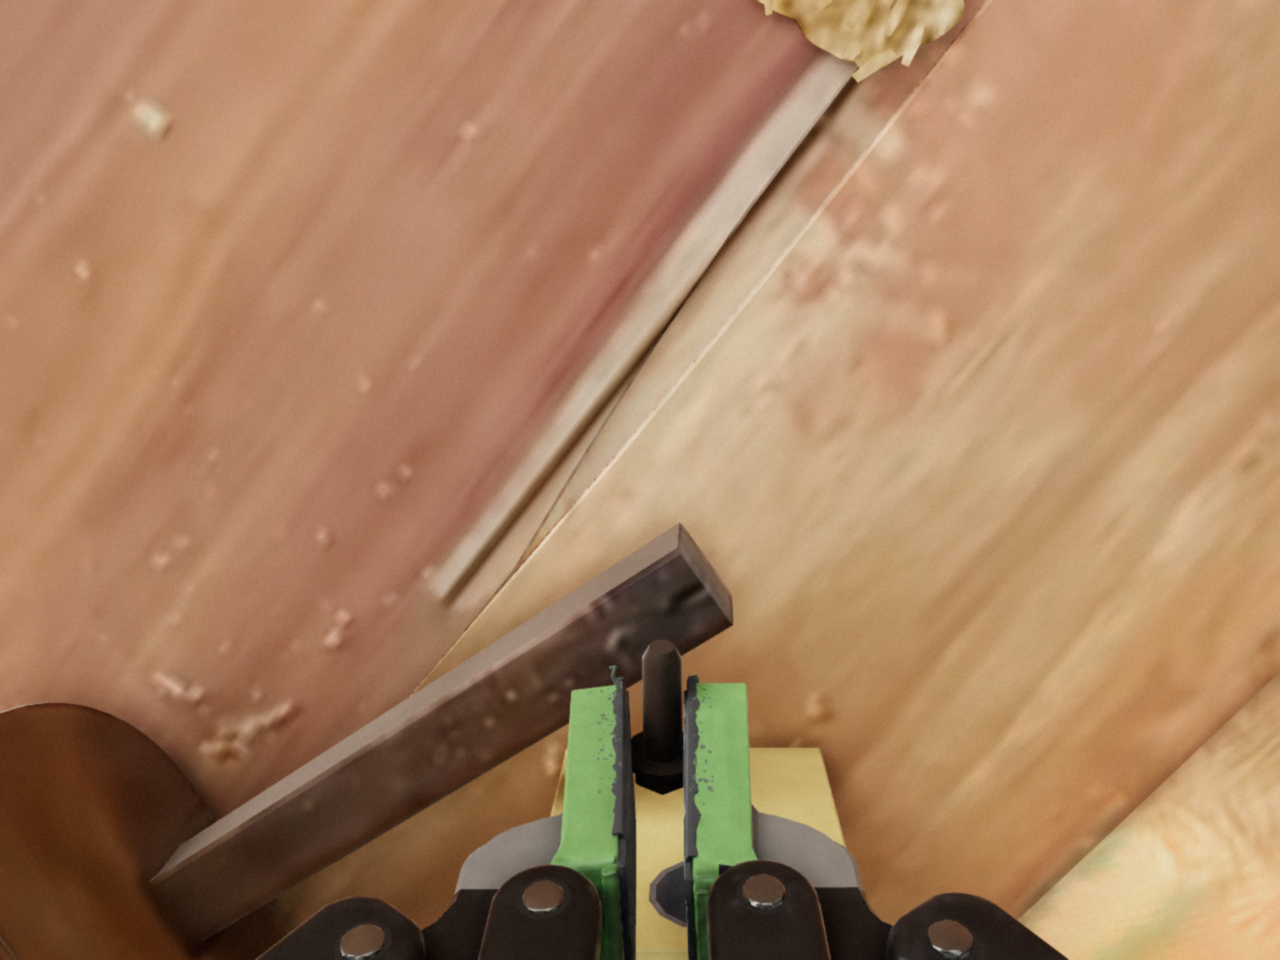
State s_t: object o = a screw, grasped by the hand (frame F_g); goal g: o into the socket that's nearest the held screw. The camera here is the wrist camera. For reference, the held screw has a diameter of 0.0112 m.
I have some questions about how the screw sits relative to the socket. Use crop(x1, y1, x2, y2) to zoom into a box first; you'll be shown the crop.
crop(390, 400, 950, 960)
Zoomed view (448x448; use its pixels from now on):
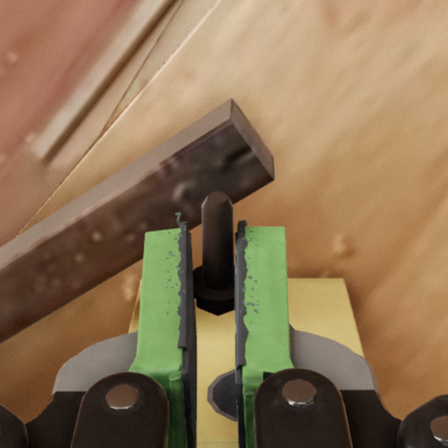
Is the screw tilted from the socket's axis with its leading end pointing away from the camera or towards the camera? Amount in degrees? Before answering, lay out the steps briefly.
If it were straight, the screw would be seen about 61° from end-on
It's seen about 50° from end-on
Its tail end leans 61 - 50 = 11° towards the camera, so its leading end points away from the camera
Answer: Away, 11 degrees
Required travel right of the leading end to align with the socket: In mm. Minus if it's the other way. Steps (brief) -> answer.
Leading end at (218, 300), socket at (254, 394)
Gap along the axis ≈ 23.6 mm
Pushed straight in, it lands at (220, 413)
Its miss has a component of 33.5 px left
Scale that way ≈ 5.14 px/mm
Offset = 33.5 / 5.14 = 6.5 mm
Answer: 6.5
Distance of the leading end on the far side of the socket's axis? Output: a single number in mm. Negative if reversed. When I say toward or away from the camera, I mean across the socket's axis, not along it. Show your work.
Leading end at (218, 300), socket at (254, 394)
Gap along the axis ≈ 23.6 mm
Pushed straight in, it lands at (220, 413)
Its miss has a component of 19.0 px towards the camera
Scale that way ≈ 3.17 px/mm
Offset = 19.0 / 3.17 = 6.0 mm
Answer: -6.0
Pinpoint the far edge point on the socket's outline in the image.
(252, 369)
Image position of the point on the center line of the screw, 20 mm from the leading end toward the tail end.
(217, 209)
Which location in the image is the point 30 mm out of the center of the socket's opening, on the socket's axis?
(252, 254)
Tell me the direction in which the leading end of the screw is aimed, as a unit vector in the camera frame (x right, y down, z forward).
[0.02, 0.91, 0.40]
